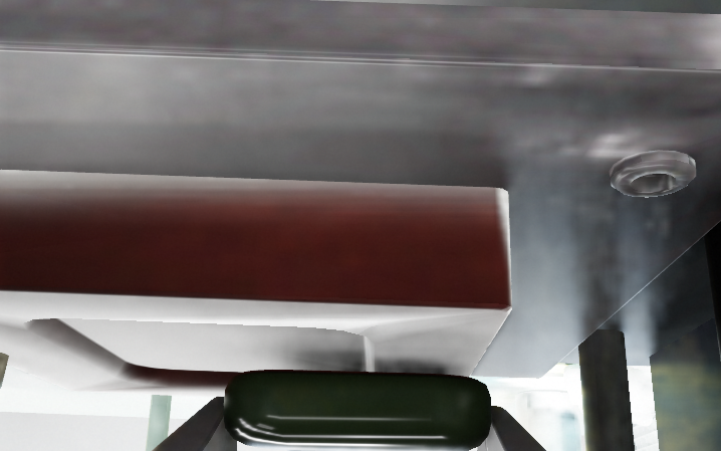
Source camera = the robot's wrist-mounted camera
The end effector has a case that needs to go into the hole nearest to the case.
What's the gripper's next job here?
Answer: Tilt the case's back end 4 degrees toward the camera, pivoting on its leading end. Shift the case 22.2 mm left and 1.6 mm toward the camera. Then guide it straight in.
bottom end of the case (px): (361,385)
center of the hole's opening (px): (225,363)
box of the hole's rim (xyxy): [0, 316, 375, 394]
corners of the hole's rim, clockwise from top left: (0,316), (372,329), (375,394), (128,384)
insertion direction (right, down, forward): [0.04, -0.92, 0.39]
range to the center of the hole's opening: 12.2 cm
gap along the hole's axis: 2.1 mm
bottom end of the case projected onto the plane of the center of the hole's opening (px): (361,373)
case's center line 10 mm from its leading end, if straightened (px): (358,449)
